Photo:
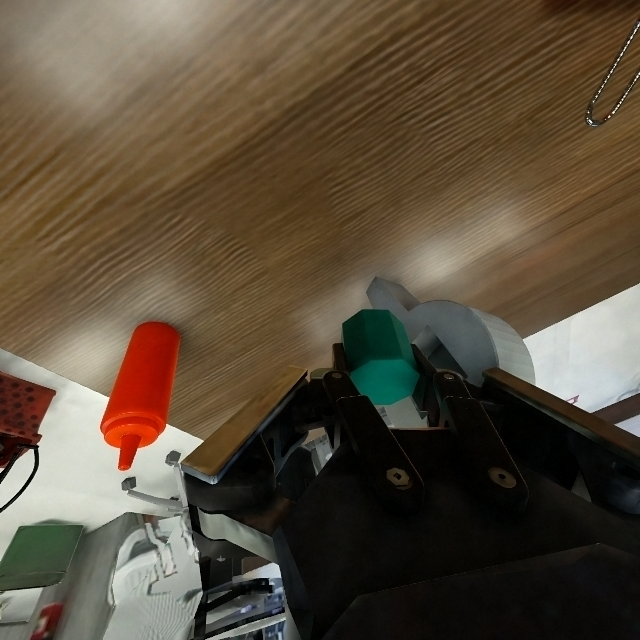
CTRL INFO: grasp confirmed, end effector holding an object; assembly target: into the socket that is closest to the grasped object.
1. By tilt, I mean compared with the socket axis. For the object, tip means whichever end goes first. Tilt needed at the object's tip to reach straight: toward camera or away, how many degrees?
Toward, 8°
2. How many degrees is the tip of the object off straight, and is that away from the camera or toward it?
8°, away from the camera
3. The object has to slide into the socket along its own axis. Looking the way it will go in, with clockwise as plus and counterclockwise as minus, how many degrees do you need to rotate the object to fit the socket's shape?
-7°
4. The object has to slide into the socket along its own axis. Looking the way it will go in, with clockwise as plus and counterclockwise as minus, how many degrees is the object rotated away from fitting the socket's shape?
+7°
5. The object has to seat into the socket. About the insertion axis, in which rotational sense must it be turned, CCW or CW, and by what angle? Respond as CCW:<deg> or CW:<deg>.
CCW:7
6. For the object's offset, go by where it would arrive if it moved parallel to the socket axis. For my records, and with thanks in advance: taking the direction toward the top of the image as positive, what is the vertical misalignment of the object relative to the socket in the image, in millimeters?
-3.8 mm
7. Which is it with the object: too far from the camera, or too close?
Too far from the camera, 4.4 mm.
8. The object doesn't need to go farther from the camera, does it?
No, it doesn't.
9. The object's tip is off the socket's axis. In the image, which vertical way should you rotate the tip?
Up
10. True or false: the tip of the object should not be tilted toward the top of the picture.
False
